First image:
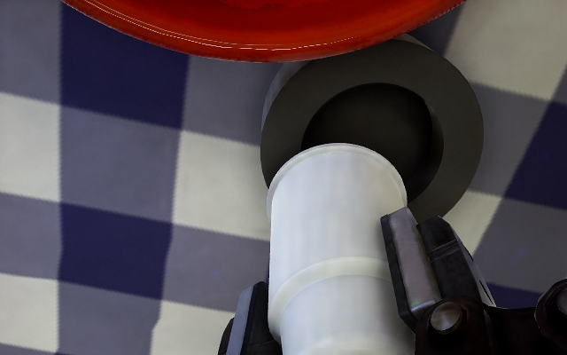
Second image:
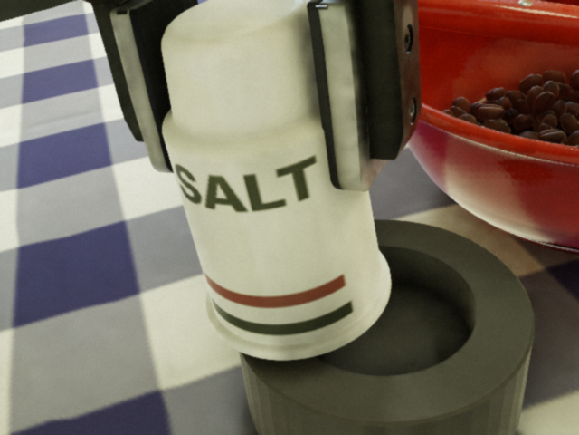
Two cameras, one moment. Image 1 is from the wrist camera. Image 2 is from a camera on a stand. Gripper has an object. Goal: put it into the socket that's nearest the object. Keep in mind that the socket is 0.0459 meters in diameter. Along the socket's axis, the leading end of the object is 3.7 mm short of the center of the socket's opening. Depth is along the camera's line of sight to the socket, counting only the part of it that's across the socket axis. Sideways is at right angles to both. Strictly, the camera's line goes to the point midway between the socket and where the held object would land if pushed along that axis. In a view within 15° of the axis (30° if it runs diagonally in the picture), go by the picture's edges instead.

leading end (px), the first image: (335, 203)
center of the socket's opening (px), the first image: (371, 153)
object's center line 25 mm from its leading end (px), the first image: (341, 251)
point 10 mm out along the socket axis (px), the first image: (377, 166)
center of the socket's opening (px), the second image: (380, 303)
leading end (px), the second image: (298, 293)
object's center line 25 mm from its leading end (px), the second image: (279, 210)
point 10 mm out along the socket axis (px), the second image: (379, 272)
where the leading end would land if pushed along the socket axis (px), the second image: (300, 304)
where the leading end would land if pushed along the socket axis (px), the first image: (334, 198)

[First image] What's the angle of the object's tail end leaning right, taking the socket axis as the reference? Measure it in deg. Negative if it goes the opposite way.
-4

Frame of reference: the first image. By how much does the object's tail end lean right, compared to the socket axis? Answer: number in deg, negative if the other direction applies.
-4

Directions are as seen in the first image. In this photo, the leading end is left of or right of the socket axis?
left

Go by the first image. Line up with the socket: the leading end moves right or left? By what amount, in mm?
16 mm right

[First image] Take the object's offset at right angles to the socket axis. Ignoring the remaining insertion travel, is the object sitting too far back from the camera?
Yes.

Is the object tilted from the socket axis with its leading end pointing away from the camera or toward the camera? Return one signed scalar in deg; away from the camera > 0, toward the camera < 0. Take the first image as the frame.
-4

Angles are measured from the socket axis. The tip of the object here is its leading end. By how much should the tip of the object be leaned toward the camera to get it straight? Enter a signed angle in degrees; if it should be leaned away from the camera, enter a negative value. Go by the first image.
-4°
